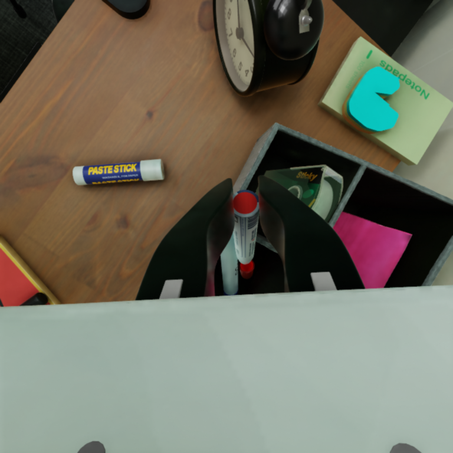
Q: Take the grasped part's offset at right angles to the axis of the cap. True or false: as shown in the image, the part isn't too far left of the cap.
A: False

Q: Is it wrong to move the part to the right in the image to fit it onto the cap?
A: No

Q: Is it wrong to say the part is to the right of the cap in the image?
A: Yes
